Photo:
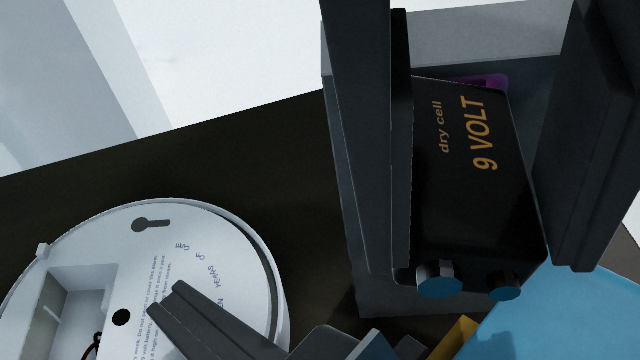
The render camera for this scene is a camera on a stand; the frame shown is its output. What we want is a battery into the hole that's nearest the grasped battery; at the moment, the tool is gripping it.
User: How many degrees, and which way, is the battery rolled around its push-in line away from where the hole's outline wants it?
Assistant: 18° clockwise.

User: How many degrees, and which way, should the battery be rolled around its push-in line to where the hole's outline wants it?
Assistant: 18° counterclockwise.

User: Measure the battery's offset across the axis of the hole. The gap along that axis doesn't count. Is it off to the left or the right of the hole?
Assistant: right

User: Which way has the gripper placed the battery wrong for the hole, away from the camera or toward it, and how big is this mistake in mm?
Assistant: Toward the camera, 2.3 mm.

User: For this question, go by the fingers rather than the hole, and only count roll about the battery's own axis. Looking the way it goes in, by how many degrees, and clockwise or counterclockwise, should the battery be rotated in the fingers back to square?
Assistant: It should be rotated 17° counterclockwise back to square.
